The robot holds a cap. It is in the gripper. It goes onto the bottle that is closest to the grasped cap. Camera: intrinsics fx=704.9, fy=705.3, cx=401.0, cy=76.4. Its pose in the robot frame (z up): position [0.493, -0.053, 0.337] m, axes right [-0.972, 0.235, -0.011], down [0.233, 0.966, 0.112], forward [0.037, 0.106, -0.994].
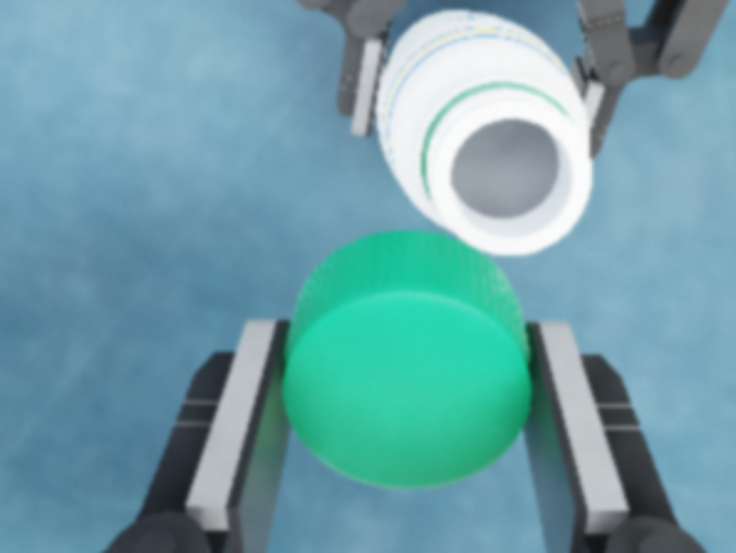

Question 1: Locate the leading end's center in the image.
(407, 328)
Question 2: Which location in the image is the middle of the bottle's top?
(511, 179)
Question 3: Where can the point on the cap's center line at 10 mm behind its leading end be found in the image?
(407, 367)
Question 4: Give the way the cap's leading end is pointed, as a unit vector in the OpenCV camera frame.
[0.02, -0.33, 0.94]
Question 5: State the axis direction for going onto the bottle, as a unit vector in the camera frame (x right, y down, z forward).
[0.01, -0.11, 0.99]
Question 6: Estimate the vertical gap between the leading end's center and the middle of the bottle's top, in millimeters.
23
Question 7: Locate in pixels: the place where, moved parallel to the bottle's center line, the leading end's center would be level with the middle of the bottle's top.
(407, 278)
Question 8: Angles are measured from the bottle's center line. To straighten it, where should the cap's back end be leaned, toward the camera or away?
It should be leaned toward the camera.
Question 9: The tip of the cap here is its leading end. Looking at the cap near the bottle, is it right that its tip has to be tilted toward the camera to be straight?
No
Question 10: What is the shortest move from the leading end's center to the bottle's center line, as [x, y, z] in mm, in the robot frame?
[-26.5, -16.1, 0.0]
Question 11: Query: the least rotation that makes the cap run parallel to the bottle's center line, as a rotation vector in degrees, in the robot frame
[12, -3, 0]
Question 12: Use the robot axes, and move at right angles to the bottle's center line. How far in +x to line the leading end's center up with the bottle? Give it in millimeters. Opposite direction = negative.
-26
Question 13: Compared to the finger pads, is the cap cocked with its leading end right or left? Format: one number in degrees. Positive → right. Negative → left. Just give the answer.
0
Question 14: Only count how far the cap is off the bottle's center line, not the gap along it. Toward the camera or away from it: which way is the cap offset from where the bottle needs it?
Away
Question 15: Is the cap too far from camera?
Yes
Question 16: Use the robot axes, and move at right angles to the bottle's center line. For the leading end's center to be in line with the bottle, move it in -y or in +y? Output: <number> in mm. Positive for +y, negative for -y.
-16
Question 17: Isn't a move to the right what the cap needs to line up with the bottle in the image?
Yes
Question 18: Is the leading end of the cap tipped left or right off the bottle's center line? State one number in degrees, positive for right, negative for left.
+3
